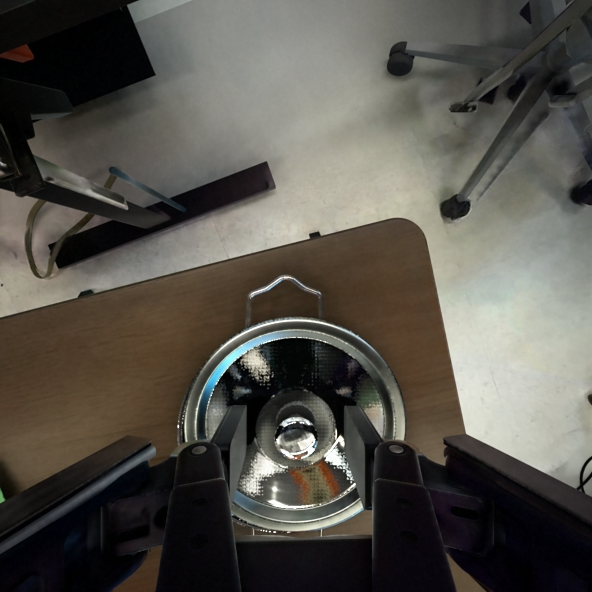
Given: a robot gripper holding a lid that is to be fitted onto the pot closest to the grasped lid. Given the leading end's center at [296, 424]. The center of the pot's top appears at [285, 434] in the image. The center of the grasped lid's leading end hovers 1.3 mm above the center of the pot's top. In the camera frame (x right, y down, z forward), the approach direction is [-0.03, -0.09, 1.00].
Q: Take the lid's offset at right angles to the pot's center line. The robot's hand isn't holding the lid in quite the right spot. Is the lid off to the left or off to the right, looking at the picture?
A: It's off to the right.

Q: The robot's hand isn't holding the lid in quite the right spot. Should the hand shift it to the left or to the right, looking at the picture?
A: It should shift it to the left.
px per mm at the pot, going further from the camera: 2.1

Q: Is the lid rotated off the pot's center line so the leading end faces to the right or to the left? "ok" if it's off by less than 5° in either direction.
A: ok
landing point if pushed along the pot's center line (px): [296, 422]

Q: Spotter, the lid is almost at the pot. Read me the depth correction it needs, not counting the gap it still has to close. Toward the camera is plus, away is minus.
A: -5 mm

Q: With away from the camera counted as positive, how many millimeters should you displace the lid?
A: 5 mm
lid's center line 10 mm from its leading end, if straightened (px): [296, 436]
